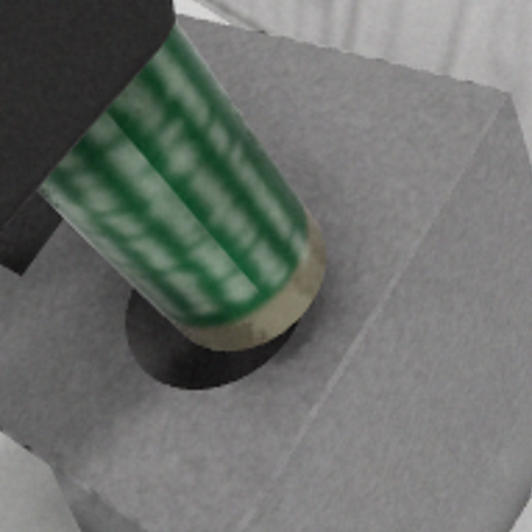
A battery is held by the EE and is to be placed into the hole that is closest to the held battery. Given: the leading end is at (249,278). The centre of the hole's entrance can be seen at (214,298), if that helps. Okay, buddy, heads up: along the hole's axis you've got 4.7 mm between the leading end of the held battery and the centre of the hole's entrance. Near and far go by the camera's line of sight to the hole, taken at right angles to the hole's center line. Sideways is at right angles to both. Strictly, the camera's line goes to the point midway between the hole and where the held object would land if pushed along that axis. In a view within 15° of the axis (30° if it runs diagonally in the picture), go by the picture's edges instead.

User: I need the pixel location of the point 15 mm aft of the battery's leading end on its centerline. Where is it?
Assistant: (161,173)

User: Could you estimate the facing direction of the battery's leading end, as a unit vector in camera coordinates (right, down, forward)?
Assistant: [0.39, 0.53, 0.75]

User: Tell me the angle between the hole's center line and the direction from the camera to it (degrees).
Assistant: 39

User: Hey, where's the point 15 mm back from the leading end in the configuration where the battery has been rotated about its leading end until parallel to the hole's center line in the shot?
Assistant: (169,170)

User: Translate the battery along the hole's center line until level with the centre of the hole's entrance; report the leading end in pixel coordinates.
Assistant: (271,306)

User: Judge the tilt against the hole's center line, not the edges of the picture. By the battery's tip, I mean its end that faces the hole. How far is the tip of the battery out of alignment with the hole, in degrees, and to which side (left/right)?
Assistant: 2 degrees, right

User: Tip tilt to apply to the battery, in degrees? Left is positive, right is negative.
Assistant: +2°

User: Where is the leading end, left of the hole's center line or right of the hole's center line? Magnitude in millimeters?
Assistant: 3.4 mm right

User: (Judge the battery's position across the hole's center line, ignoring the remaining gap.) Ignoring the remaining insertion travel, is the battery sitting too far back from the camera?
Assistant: No.

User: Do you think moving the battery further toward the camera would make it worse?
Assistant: Yes
